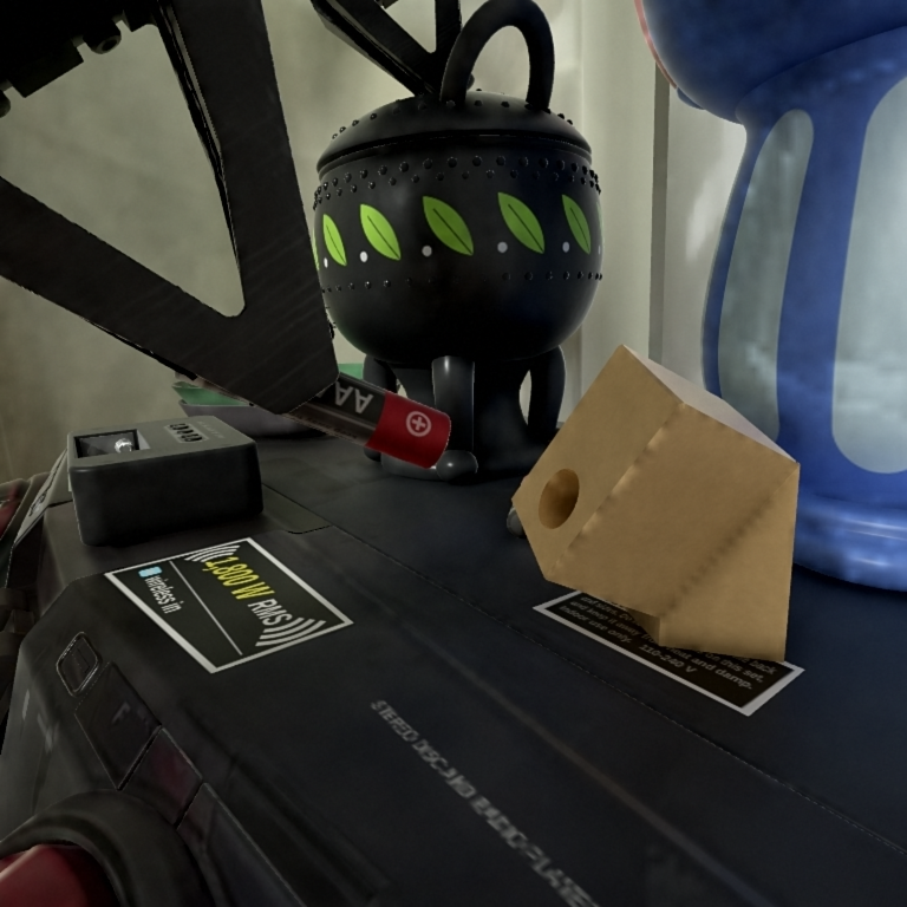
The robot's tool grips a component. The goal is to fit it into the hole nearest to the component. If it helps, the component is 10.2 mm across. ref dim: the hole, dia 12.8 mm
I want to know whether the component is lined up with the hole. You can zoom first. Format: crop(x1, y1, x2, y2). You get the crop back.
crop(290, 280, 710, 700)
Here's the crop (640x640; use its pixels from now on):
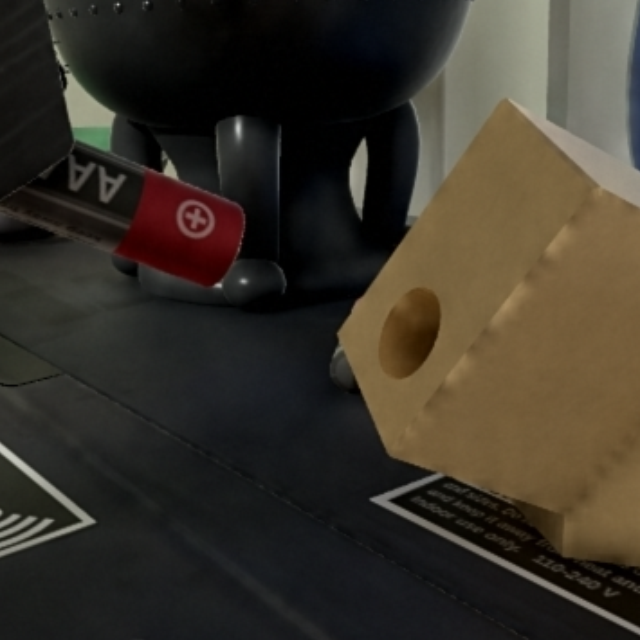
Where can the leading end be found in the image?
(234, 250)
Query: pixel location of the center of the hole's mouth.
(408, 332)
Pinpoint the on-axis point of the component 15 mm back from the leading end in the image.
(115, 205)
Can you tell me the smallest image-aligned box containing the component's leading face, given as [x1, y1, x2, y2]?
[214, 210, 255, 290]
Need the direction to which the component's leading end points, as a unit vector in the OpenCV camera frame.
[0.87, 0.33, 0.37]
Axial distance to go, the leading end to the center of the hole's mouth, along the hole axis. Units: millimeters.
28.4 mm
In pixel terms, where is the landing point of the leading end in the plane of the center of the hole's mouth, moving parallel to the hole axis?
(426, 329)
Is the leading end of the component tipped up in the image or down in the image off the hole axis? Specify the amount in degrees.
1° up
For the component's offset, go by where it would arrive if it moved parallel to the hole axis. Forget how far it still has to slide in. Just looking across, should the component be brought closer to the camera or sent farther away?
farther away
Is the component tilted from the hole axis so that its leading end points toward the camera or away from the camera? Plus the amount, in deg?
1° toward
